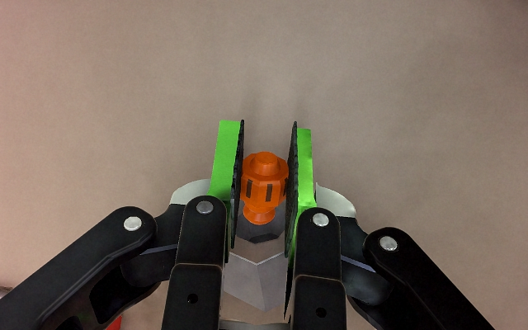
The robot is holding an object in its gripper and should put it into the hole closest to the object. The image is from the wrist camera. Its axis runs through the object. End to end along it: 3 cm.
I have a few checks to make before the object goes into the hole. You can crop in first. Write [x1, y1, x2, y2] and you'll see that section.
[180, 140, 330, 290]
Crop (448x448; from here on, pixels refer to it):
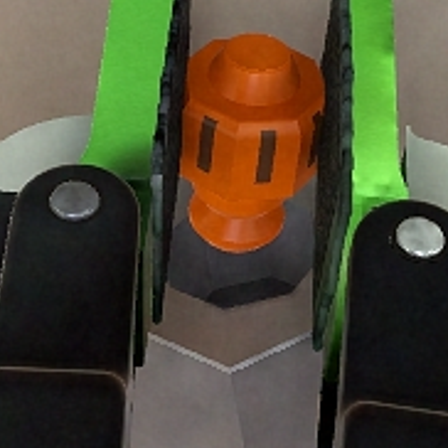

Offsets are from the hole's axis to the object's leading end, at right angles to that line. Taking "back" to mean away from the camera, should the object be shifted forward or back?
back

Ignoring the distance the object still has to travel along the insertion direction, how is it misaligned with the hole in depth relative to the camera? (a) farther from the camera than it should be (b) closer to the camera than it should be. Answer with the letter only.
b

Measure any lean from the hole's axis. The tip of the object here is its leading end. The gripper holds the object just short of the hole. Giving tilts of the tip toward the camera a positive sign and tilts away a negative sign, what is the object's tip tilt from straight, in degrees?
-3°

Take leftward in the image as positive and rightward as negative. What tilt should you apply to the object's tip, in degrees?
-12°

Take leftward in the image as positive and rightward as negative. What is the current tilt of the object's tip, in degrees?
12°

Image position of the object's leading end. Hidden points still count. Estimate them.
[234, 228]

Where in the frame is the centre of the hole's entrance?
[241, 246]

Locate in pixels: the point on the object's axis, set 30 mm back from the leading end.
[257, 51]

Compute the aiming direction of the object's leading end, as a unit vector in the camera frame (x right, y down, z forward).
[-0.10, 0.80, 0.59]

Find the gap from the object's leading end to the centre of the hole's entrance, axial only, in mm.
7 mm

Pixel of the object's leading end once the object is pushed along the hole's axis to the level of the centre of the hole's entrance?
[240, 262]

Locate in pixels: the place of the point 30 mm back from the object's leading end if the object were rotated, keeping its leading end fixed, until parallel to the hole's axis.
[204, 49]
